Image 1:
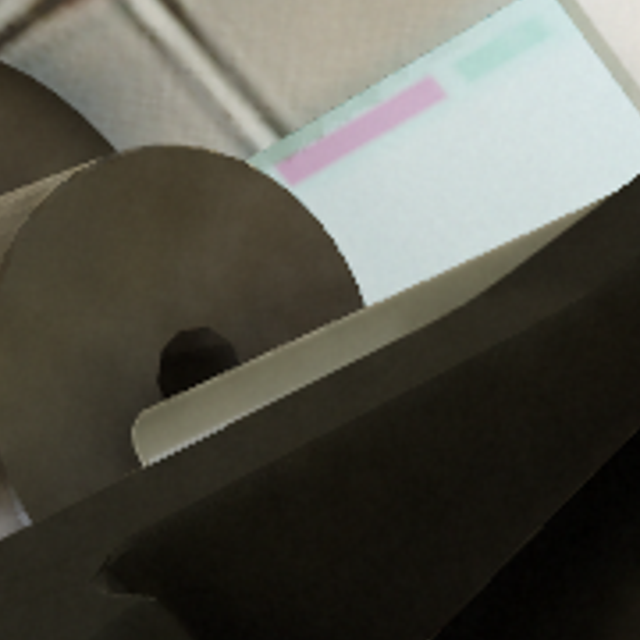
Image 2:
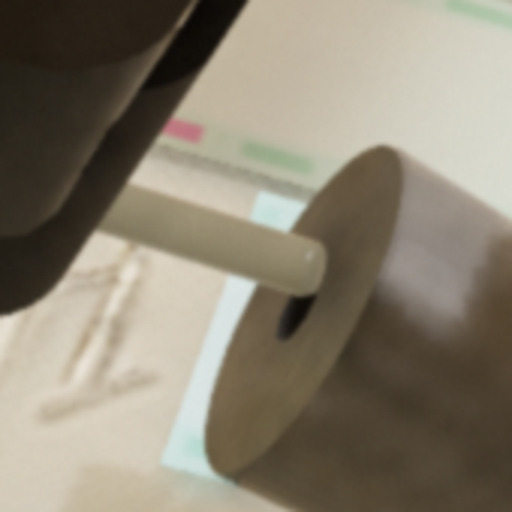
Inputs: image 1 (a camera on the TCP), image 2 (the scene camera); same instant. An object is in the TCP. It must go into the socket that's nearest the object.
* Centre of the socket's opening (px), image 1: [200, 377]
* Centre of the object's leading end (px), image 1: [150, 448]
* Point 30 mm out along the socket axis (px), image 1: [472, 330]
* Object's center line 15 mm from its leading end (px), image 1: [329, 367]
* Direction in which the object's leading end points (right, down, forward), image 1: [-0.86, 0.42, 0.28]
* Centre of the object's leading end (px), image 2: [317, 271]
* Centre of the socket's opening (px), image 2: [297, 307]
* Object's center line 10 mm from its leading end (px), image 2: [218, 240]
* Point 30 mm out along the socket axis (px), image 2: [13, 149]
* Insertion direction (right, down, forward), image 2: [0.81, 0.42, 0.41]
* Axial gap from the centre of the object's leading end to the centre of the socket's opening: 2 mm
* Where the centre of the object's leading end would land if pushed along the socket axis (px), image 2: [336, 282]
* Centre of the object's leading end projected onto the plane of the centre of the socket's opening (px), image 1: [134, 450]

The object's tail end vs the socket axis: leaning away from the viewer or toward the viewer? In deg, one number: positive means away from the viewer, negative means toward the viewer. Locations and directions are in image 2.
+33

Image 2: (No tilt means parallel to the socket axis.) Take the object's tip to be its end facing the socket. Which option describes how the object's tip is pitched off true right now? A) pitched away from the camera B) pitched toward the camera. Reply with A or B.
B

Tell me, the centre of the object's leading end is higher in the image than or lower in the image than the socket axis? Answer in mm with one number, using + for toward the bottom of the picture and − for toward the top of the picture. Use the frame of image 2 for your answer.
-4

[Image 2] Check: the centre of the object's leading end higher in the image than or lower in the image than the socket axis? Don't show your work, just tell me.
Higher

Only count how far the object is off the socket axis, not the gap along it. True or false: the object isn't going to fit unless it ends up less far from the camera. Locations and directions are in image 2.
False

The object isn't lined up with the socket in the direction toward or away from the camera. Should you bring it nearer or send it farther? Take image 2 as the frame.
Farther

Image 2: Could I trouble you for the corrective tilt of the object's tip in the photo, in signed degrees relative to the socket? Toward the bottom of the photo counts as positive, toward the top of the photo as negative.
+11°

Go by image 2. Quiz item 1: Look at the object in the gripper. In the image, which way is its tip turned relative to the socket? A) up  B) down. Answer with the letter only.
A
